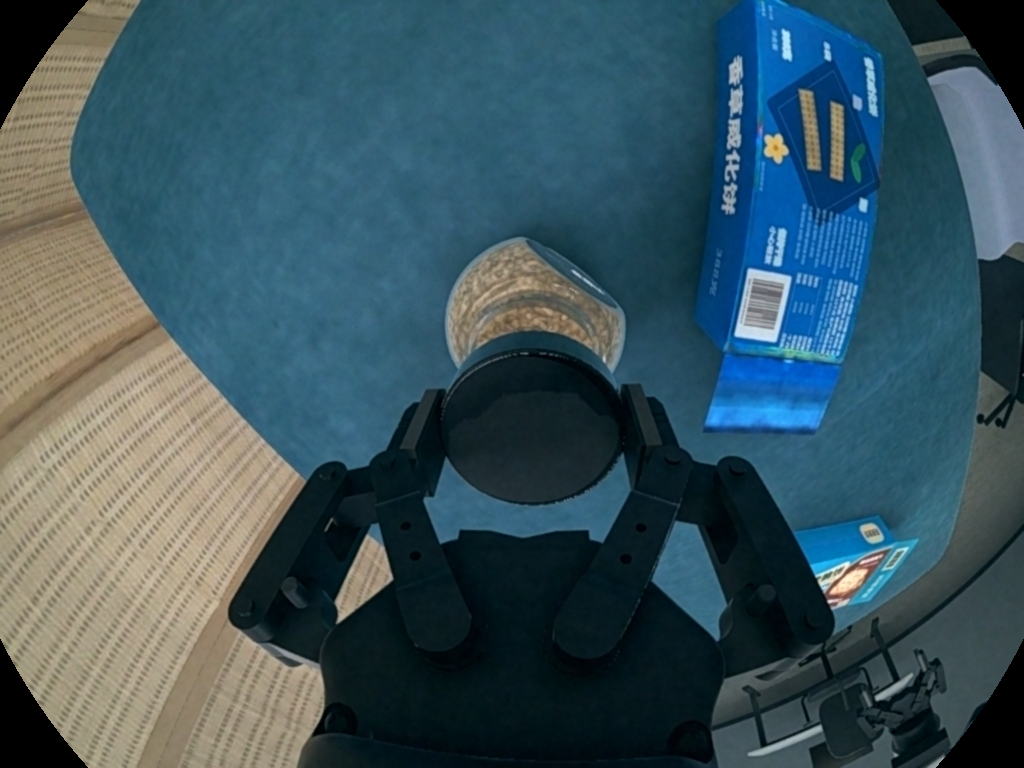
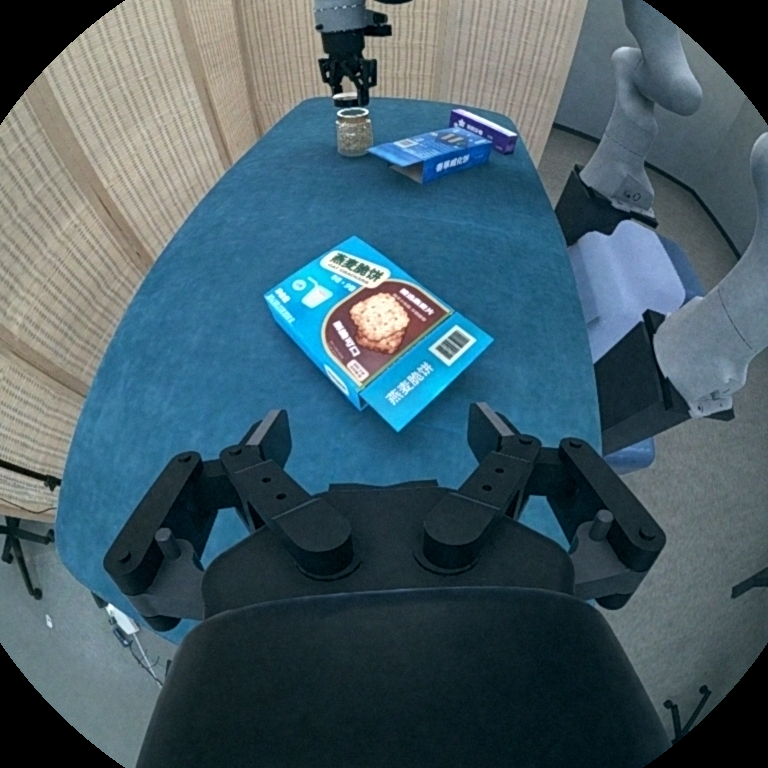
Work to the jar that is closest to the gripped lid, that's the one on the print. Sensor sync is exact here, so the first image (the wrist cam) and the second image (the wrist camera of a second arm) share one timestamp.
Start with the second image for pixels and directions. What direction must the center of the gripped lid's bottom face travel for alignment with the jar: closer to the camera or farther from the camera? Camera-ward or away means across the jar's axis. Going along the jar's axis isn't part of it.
farther
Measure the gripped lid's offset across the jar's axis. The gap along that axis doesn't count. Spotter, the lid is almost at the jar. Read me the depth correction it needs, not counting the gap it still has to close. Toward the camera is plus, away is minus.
-5 mm
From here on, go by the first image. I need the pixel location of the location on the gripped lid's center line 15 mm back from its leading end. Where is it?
(532,433)
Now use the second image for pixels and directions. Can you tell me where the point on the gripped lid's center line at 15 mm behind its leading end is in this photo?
(349,97)
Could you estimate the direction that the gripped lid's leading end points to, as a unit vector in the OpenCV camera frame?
[-0.02, 0.41, 0.91]
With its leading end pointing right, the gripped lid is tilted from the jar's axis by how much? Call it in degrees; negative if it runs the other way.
0
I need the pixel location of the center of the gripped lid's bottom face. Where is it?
(349,103)
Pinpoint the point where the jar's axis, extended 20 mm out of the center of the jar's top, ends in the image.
(352,103)
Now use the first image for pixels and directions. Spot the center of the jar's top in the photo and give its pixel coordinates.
(532,369)
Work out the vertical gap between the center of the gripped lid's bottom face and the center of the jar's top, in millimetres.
22 mm
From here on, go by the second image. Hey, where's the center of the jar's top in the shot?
(352,112)
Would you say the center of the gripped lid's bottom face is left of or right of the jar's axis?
left
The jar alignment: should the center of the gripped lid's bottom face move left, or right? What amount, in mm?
right, 5 mm
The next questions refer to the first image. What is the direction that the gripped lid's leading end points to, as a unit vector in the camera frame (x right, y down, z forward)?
[0.08, -0.45, 0.89]
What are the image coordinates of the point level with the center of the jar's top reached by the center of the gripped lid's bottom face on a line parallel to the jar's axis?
(535,384)
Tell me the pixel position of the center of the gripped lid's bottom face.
(534,411)
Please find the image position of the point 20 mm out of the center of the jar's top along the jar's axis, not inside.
(531,392)
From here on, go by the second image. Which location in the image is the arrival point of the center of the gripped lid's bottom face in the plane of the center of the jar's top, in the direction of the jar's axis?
(350,113)
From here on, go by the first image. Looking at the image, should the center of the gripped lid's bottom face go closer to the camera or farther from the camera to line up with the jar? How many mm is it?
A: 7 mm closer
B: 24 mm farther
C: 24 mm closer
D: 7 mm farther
A
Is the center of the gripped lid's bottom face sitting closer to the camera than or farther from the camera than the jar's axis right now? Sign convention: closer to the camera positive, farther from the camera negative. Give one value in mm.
-7
